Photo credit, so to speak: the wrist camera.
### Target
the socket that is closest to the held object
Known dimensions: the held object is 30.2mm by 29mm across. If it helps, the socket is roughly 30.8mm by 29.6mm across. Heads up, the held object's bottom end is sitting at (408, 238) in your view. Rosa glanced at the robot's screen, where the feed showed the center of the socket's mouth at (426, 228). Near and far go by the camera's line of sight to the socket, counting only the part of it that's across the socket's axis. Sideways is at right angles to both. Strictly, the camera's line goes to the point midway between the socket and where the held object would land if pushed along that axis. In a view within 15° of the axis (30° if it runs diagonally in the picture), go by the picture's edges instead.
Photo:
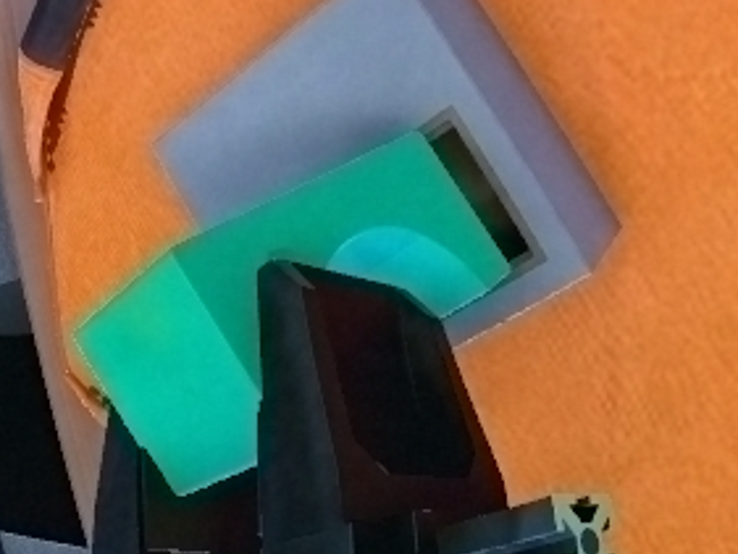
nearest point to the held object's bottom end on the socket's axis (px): (409, 239)
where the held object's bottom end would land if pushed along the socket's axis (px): (425, 227)

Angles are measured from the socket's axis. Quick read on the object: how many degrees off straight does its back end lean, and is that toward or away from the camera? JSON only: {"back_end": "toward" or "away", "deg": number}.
{"back_end": "away", "deg": 13}

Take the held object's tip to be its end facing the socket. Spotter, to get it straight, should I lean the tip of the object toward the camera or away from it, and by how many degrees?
Away from the camera, 13°
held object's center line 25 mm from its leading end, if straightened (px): (349, 273)
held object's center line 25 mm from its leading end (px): (326, 291)

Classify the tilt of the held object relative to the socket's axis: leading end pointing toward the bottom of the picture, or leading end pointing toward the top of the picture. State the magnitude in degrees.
up, 1°

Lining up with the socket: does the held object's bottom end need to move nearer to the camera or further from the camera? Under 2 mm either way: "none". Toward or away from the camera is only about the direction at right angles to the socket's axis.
none
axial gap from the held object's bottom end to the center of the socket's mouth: 8.8 mm
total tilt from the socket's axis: 13°
